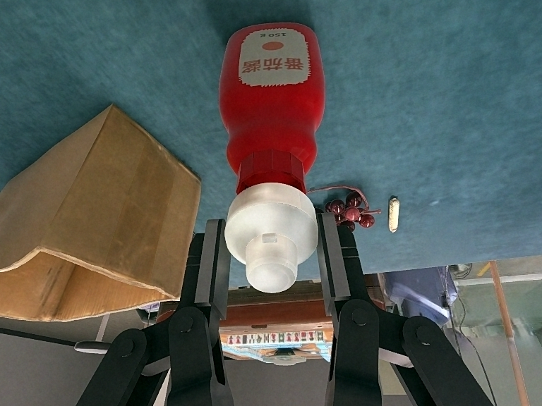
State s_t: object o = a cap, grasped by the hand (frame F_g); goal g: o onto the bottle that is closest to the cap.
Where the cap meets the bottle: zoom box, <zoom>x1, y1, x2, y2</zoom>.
<zoom>160, 100, 370, 310</zoom>
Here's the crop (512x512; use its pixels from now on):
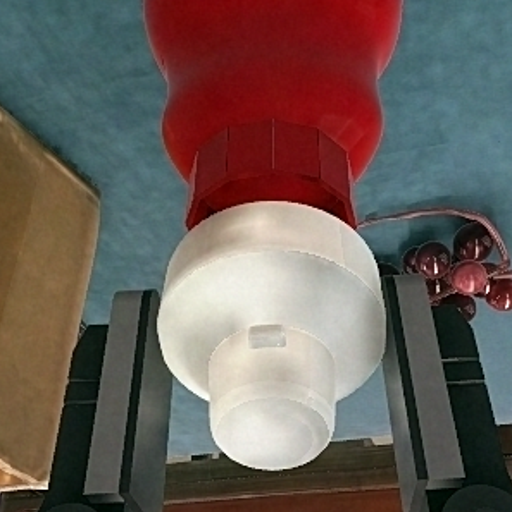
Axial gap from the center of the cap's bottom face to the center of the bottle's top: 15.3 mm
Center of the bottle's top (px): (270, 226)
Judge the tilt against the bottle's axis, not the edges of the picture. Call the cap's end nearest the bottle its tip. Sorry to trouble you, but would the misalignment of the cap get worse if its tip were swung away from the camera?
Yes
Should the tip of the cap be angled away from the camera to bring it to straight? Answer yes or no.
no
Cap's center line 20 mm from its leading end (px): (272, 362)
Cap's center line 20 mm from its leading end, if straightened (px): (272, 383)
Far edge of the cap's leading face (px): (272, 363)
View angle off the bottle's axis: 53°
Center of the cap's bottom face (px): (272, 288)
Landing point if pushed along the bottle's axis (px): (272, 226)
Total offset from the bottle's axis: 0.4 mm
